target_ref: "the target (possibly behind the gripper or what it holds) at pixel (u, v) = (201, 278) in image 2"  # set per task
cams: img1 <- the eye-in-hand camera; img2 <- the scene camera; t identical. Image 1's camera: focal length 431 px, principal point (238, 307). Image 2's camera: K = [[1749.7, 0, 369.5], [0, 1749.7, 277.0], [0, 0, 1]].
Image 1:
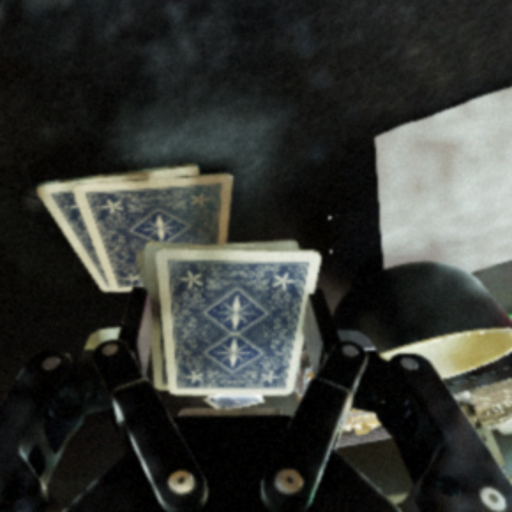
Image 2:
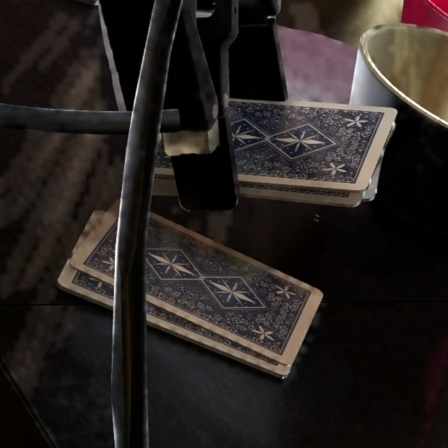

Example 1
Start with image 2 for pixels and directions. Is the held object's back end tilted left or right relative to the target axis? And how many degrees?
Left, 23°
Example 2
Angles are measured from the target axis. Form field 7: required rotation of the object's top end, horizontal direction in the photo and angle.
Right, 23°
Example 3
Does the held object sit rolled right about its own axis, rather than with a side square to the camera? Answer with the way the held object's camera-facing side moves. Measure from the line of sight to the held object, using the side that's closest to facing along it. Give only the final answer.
No
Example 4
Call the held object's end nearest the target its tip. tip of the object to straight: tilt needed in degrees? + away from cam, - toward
-8°
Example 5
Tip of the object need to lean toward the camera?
Yes
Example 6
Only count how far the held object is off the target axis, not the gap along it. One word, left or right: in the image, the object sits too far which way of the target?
right
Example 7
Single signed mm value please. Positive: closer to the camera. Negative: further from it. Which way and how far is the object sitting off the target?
-24
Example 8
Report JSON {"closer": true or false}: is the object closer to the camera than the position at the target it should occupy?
{"closer": false}
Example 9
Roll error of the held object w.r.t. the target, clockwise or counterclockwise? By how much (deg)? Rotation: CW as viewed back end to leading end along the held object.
Counterclockwise, 1°
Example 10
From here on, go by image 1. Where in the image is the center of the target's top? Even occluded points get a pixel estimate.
(162, 243)
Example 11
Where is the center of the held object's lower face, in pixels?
(225, 326)
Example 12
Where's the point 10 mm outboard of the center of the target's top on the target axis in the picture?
(164, 261)
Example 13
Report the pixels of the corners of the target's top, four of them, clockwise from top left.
(69, 184), (234, 174), (223, 281), (111, 293)
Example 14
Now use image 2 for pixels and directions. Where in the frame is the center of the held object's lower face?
(265, 155)
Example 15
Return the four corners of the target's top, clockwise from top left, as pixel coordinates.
(118, 195), (325, 291), (291, 367), (65, 263)
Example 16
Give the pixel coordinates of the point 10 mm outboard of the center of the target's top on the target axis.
(210, 256)
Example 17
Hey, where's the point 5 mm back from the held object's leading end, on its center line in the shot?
(264, 144)
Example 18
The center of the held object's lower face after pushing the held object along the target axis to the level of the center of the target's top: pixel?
(223, 254)
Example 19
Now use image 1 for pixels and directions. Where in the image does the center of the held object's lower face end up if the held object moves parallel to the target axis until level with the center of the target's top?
(211, 242)
